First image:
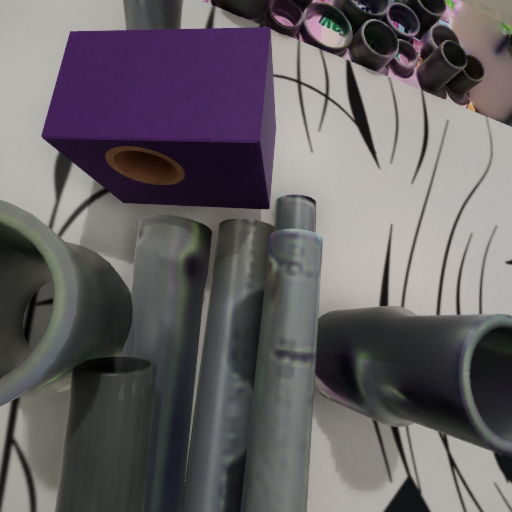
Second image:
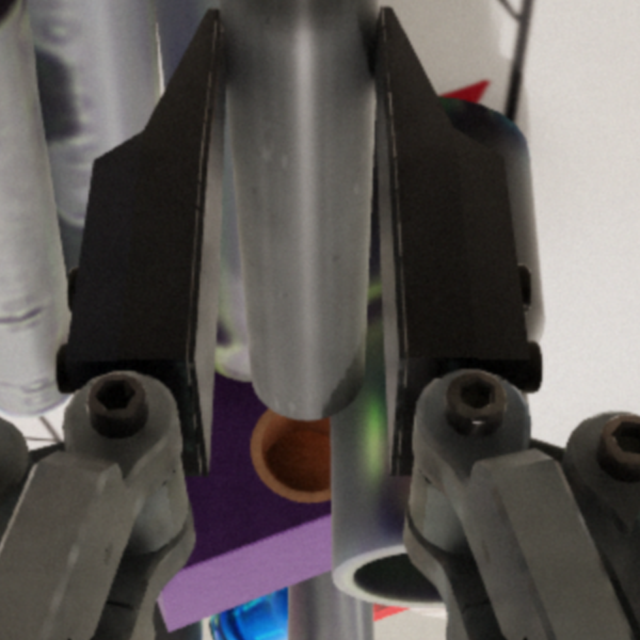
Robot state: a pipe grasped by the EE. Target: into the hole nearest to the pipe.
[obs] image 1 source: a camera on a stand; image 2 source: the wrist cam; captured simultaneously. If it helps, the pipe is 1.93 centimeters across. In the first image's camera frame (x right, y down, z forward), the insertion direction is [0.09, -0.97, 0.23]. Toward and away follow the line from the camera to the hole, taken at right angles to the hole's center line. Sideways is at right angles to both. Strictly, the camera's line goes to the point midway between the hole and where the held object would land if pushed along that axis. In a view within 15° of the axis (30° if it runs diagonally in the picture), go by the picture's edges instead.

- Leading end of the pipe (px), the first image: [117, 364]
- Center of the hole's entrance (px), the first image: [146, 167]
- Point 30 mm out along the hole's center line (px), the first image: [130, 256]
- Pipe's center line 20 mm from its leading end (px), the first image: [107, 449]
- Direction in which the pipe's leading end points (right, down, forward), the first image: [0.06, -0.99, 0.12]
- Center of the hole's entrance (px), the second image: [308, 447]
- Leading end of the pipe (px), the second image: [307, 372]
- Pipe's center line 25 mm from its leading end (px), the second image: [305, 286]
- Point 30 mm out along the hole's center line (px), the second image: [315, 385]
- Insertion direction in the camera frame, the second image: [-0.03, 0.51, 0.86]
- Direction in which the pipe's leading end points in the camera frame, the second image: [0.02, 0.60, 0.80]
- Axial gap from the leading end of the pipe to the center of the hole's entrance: 60 mm
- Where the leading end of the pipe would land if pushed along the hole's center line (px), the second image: [294, 500]
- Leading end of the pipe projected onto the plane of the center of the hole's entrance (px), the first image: [155, 151]

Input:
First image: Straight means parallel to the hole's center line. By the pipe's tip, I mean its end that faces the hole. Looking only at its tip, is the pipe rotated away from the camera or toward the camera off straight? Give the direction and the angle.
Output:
Toward the camera, 5°

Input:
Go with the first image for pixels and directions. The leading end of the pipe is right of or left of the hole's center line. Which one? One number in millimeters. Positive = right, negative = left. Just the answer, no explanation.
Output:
2

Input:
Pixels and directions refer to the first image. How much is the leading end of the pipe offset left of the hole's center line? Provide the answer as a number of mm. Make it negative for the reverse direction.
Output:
-2

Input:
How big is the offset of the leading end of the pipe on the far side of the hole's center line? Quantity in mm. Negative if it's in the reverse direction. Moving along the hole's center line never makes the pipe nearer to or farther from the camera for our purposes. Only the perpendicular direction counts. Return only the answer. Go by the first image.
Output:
-12

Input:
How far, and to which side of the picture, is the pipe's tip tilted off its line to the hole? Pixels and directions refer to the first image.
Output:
4° to the left

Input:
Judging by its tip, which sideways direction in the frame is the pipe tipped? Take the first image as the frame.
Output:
Left

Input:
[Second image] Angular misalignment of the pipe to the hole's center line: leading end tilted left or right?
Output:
Right

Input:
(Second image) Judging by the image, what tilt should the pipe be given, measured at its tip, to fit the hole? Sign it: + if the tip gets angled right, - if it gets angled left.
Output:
-4°
